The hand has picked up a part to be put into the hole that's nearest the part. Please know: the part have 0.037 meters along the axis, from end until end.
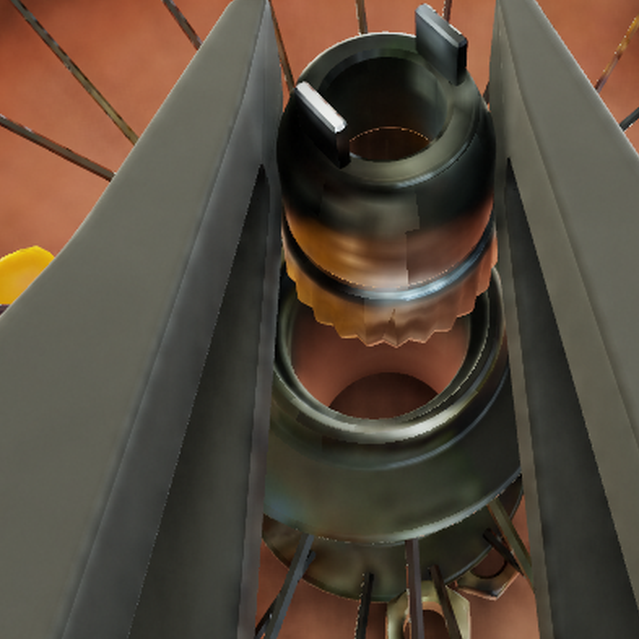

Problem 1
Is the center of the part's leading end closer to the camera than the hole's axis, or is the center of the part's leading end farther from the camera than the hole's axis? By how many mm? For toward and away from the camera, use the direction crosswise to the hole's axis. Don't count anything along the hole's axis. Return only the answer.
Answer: closer, 8.6 mm

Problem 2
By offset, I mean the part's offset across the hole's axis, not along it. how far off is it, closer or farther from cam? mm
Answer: closer, 8.6 mm

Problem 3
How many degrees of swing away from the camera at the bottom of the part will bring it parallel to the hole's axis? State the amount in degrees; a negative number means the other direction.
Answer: 0

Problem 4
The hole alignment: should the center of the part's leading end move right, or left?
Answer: left

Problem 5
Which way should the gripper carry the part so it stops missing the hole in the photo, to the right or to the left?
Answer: It should carry it to the left.
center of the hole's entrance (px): [376, 307]
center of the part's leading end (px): [393, 256]
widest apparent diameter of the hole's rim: 233 px
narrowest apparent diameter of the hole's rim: 216 px
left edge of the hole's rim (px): [259, 317]
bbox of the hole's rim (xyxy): [260, 205, 491, 426]
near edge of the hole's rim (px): [382, 426]
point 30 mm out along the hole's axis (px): [369, 207]
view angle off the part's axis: 26°
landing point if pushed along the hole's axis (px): [397, 363]
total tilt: 1°
